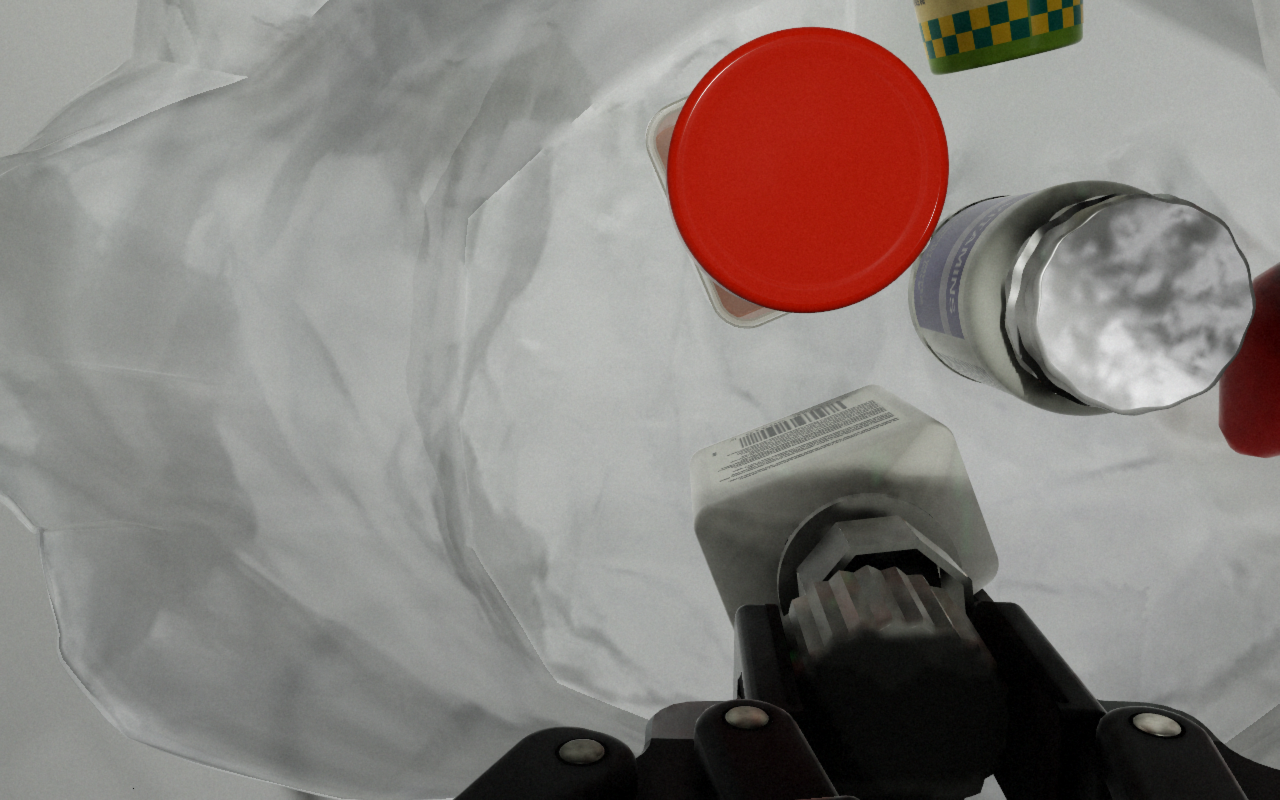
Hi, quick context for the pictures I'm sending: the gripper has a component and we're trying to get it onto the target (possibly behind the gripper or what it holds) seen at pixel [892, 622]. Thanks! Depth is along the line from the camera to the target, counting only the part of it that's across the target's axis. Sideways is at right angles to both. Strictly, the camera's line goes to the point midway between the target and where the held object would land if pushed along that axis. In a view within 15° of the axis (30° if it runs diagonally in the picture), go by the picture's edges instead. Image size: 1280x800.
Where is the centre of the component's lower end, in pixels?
[871, 664]

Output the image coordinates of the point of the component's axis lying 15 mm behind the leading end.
[891, 712]

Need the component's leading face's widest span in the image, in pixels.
214 px

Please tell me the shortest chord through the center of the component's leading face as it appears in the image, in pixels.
194 px

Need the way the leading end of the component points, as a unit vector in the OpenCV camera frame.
[0.02, -0.21, 0.98]

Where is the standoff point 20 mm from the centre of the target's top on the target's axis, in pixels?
[922, 672]

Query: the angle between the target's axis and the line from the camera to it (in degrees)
22 degrees

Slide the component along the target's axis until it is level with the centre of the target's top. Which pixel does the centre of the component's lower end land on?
[868, 659]

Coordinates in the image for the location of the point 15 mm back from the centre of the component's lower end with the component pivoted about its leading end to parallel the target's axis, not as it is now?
[890, 704]

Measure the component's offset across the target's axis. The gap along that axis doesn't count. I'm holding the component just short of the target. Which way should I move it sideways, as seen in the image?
Right.

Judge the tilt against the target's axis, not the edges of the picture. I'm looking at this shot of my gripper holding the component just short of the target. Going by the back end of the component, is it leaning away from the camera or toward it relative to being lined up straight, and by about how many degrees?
Away from the camera, 4°

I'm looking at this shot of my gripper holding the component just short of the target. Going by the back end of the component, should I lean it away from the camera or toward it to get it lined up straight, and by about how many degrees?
Toward the camera, 4°

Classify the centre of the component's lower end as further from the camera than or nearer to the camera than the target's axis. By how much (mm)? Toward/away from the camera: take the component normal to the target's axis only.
Further, 3.6 mm

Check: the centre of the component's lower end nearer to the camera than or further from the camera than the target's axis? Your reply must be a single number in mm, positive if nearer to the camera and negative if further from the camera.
-3.6
